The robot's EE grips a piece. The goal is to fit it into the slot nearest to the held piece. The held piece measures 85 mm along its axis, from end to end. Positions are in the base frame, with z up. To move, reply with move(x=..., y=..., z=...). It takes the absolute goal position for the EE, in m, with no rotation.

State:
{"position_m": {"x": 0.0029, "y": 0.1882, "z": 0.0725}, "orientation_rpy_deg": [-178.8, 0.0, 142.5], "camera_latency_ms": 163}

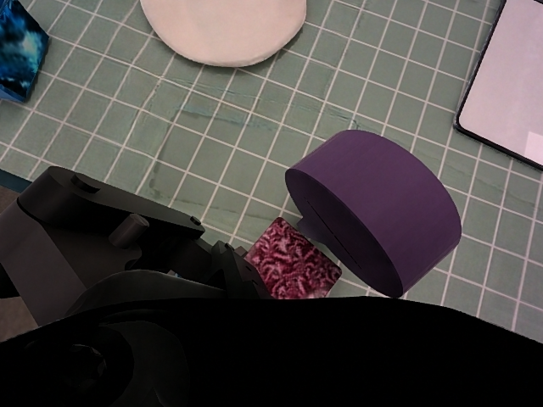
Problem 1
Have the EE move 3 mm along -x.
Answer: move(x=-0.0001, y=0.1882, z=0.0725)
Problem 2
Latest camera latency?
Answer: 163 ms
